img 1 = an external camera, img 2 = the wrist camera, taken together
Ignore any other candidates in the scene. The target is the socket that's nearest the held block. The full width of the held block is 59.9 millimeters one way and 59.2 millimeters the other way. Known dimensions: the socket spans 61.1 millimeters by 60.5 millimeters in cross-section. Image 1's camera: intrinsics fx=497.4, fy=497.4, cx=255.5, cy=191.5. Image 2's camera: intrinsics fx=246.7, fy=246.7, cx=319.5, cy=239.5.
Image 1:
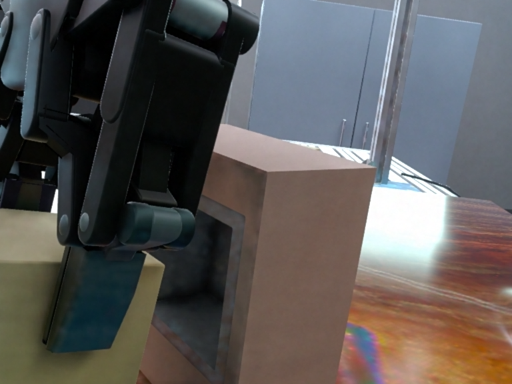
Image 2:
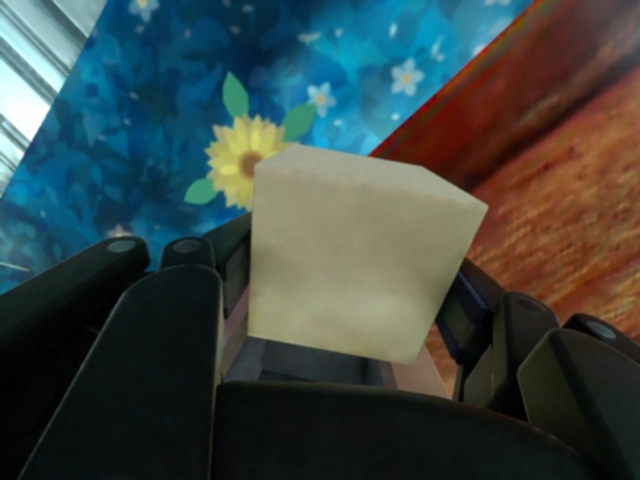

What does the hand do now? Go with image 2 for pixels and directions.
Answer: Tilt the held block's tail end 10.6 deg away from the camera, pivoting on its leading end. Move the held block 11.0 mm towards the camera. Then slide it straight in.
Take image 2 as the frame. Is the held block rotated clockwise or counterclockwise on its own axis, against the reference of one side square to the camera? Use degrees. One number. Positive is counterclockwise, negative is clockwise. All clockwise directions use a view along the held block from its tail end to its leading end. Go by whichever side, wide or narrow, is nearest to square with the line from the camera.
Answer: 6.0
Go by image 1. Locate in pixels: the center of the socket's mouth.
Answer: (182,271)
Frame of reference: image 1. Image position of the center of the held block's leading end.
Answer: (110,309)
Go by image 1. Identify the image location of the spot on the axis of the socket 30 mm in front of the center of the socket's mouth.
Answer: (116,283)
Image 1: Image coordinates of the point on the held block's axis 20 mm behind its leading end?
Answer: (59,311)
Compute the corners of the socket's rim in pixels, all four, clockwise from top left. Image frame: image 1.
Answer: (154,185), (232,227), (215,371), (145,304)
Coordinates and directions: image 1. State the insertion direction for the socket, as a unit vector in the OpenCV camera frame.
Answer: [0.77, -0.05, 0.63]
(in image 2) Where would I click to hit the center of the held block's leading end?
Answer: (332,297)
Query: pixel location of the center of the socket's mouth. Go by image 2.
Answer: (317,370)
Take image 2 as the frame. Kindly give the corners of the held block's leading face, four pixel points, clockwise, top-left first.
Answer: (283,255), (386,273), (412,367), (246,336)
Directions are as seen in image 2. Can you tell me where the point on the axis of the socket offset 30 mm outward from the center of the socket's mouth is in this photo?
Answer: (330,313)
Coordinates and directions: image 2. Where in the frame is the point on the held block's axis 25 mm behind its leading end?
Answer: (343,251)
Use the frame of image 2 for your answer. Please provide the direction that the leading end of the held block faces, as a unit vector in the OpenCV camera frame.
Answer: [-0.16, 0.88, 0.44]
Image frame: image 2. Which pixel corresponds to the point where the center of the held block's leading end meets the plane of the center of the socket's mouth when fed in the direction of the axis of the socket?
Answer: (320,353)
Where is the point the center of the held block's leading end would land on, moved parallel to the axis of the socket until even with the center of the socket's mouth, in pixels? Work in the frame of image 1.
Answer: (179,294)
